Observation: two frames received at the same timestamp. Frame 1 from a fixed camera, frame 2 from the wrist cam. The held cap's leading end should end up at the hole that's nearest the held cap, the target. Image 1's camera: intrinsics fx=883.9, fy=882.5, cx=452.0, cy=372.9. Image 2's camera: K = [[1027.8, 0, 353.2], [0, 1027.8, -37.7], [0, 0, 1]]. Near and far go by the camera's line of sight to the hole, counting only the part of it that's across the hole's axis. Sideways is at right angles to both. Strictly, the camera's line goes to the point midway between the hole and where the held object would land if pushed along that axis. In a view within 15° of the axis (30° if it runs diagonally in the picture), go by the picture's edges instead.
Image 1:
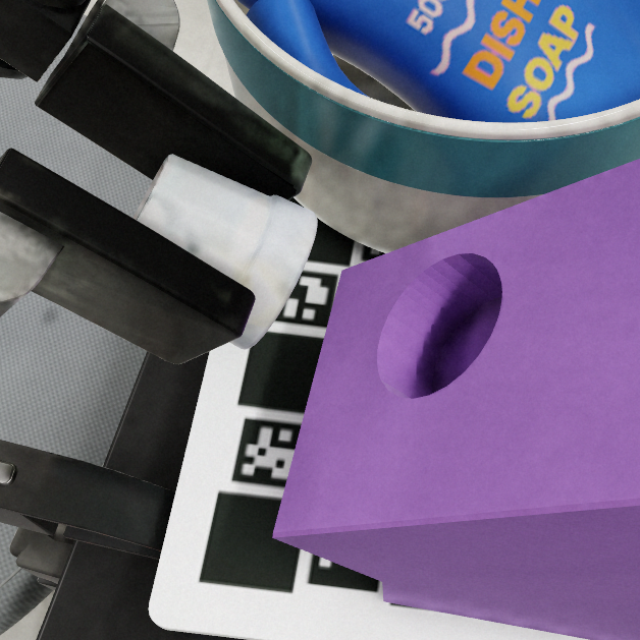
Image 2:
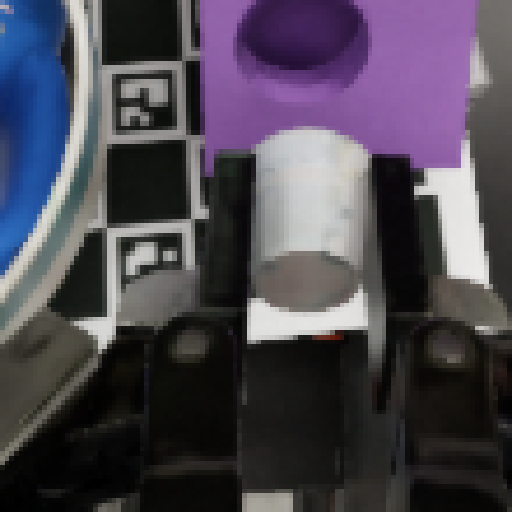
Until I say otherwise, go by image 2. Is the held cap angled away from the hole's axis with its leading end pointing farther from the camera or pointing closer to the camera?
closer
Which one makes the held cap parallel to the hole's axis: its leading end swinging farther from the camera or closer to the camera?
farther
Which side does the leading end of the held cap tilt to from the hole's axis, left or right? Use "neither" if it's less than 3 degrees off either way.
right
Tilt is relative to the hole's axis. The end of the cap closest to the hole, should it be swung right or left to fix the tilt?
It should be swung left.
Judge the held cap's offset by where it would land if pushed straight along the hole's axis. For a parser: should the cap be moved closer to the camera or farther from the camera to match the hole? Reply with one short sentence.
It should be moved closer to the camera.
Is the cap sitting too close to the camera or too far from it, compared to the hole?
Too far
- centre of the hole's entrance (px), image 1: [436, 323]
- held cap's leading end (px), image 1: [280, 282]
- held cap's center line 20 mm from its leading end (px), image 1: [164, 220]
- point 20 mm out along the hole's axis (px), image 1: [349, 262]
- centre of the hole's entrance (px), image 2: [302, 45]
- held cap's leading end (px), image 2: [308, 171]
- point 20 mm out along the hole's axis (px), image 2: [309, 97]
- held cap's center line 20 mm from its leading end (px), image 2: [307, 263]
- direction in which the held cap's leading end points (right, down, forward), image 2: [-0.02, -0.63, 0.78]
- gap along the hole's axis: 21.4 mm
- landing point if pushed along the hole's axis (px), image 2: [301, 110]
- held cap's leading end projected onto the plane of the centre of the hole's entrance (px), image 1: [373, 341]
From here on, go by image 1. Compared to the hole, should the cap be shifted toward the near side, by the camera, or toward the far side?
Toward the near side, 12.5 mm.
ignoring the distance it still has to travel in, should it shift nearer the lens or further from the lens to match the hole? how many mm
nearer the lens, 12.5 mm
